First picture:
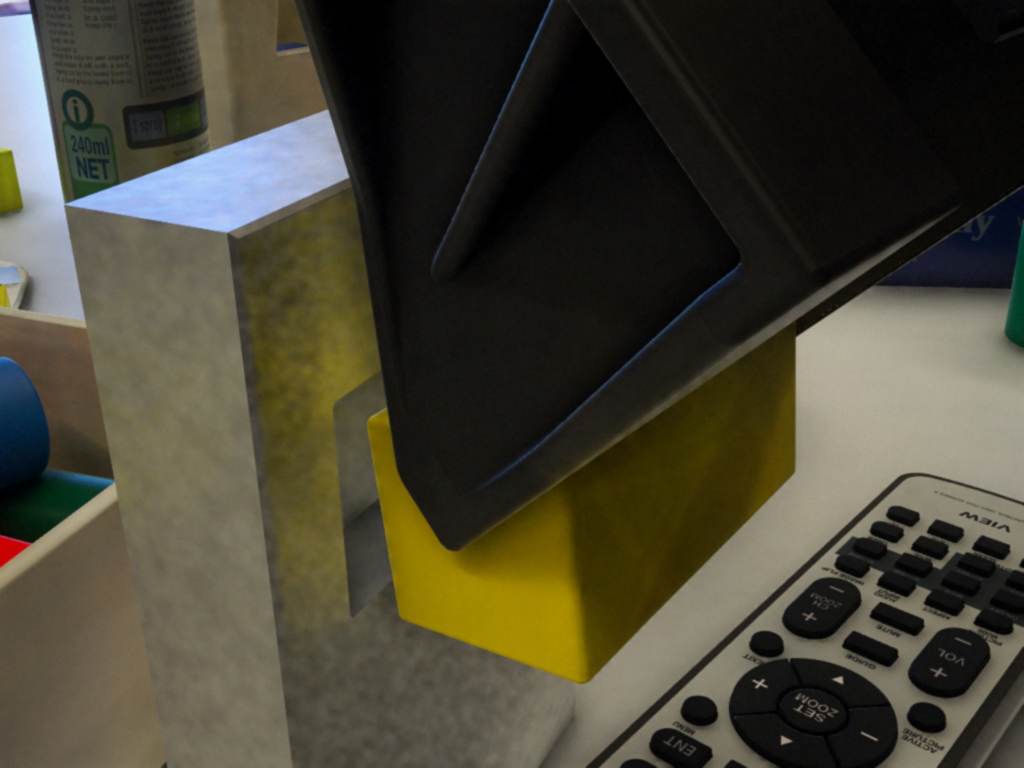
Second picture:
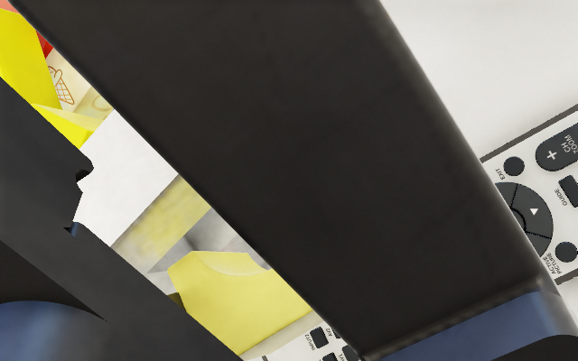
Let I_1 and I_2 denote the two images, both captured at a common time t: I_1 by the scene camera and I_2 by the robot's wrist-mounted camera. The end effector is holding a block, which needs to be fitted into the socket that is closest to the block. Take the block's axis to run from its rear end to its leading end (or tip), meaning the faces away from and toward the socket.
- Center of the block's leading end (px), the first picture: [517, 429]
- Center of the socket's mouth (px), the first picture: [461, 415]
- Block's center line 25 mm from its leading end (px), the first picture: [667, 466]
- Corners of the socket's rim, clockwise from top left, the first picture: [332, 404], [551, 248], [550, 422], [350, 620]
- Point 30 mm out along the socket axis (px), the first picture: [655, 459]
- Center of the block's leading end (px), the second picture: [275, 214]
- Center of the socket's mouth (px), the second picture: [250, 196]
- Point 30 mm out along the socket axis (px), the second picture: [320, 281]
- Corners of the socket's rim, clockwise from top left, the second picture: [309, 107], [346, 125], [205, 265], [145, 273]
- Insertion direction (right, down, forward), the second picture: [-0.62, -0.73, 0.29]
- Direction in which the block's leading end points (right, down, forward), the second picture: [-0.45, -0.83, 0.33]
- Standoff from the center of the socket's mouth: 8.2 mm
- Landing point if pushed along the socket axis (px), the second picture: [257, 192]
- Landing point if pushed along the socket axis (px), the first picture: [467, 417]
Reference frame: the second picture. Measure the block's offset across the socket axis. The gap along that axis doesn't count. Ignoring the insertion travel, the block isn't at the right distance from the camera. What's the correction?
Bring it closer to the camera.
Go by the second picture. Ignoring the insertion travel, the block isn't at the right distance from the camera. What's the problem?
It's too far from the camera.
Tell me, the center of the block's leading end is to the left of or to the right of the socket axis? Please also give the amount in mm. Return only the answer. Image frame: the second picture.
Right, 2.2 mm
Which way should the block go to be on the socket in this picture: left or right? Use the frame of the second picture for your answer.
left
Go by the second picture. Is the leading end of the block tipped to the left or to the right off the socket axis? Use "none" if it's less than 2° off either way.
Right
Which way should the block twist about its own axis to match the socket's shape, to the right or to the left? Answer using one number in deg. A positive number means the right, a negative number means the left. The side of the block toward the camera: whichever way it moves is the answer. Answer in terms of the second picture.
1
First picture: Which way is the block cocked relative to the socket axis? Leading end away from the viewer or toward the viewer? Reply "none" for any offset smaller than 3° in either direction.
Away
